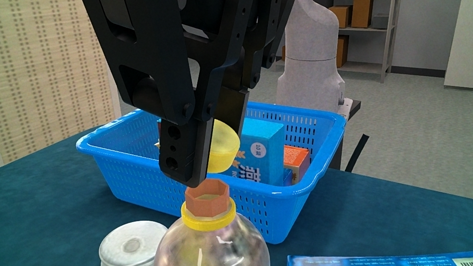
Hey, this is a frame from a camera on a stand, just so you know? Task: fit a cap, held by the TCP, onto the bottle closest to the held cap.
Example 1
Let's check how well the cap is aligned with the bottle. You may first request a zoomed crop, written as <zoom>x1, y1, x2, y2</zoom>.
<zoom>140, 100, 270, 230</zoom>
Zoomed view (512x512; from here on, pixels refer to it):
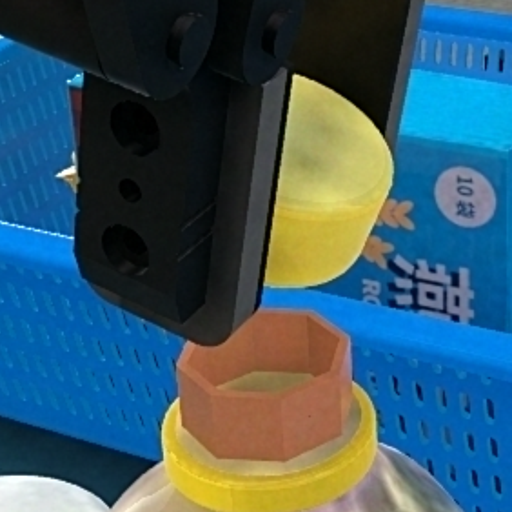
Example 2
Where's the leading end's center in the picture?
[254, 213]
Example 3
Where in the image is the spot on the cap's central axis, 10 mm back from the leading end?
[278, 154]
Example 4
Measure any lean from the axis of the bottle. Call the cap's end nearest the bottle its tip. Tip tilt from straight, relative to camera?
14° away from the camera.
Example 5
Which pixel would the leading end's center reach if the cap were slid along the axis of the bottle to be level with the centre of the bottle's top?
[264, 352]
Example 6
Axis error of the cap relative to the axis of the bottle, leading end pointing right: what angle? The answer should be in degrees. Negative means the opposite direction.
-20
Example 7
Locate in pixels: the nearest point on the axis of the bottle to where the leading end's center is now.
[254, 211]
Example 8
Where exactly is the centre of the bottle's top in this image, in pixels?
[264, 350]
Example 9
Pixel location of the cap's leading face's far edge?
[258, 146]
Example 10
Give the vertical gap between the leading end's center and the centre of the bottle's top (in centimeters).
2.13
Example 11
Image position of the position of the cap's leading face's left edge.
[144, 190]
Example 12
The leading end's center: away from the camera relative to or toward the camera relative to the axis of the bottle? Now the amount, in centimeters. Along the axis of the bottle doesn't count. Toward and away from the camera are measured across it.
0.05 cm toward
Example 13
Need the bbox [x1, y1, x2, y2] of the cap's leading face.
[144, 140, 360, 293]
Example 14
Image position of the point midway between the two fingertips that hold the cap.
[247, 199]
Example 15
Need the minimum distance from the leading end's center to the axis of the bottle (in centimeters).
0.05
